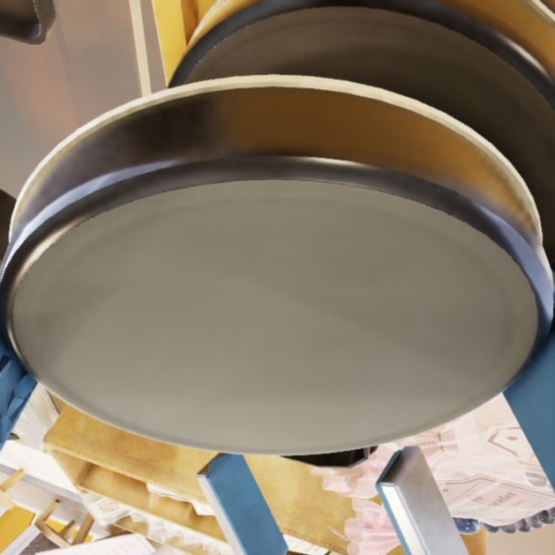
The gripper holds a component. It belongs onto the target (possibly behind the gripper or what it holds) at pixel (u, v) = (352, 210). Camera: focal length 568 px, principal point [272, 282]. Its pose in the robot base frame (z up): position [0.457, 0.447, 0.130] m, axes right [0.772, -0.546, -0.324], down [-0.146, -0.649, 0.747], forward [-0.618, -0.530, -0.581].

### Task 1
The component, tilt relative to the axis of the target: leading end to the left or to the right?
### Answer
left
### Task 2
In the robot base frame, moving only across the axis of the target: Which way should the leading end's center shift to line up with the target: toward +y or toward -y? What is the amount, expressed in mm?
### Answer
-y, 3.1 mm
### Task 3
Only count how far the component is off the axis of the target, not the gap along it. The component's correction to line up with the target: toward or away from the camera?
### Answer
Toward
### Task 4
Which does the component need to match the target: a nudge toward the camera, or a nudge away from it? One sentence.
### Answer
It needs a nudge toward the camera.
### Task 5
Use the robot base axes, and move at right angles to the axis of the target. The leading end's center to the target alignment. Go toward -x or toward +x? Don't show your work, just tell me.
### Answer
+x
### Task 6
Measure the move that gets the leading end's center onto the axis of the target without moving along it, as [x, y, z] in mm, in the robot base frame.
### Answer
[5.3, -3.1, 0.0]
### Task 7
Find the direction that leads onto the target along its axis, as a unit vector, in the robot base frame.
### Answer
[0.00, 0.00, -1.00]
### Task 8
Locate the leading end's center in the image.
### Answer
[274, 296]
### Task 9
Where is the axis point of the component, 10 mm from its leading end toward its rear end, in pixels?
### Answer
[274, 361]
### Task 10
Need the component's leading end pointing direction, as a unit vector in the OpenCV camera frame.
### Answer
[0.01, -0.79, 0.61]
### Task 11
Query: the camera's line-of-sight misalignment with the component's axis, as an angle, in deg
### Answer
54.0 degrees
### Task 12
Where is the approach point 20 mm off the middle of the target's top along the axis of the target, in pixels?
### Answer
[316, 312]
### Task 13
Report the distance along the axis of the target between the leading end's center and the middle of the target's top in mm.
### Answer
18.8 mm
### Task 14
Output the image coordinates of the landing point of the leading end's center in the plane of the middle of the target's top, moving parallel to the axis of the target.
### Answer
[314, 203]
